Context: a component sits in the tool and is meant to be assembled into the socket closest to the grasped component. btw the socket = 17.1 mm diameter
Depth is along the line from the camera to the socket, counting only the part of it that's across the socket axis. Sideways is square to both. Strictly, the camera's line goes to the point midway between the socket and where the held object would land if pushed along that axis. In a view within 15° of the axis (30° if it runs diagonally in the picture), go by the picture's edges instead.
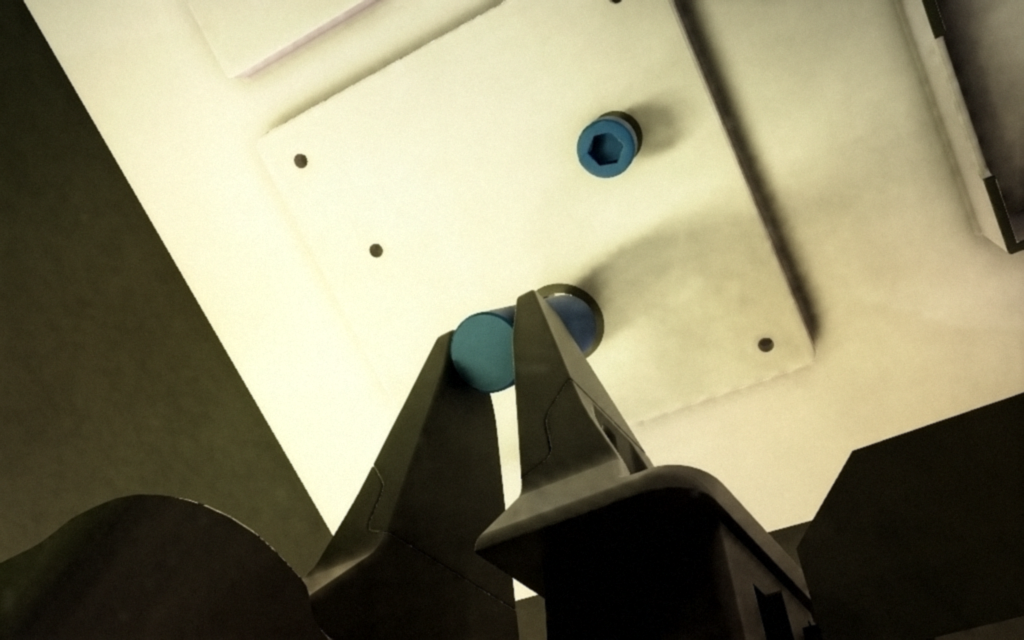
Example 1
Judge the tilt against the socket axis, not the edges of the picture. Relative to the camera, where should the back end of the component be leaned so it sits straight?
Away from the camera

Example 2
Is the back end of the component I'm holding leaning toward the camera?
Yes.

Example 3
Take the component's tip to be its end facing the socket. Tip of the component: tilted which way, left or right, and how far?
14.1° to the right

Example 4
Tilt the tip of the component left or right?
Left

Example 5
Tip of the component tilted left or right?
Right

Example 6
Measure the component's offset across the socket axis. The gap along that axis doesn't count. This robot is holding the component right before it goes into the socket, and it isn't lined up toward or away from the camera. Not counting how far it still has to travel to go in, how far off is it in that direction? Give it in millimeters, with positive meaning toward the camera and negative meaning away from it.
+2.5 mm

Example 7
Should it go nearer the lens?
No

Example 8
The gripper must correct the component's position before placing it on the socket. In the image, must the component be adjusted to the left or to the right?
To the left
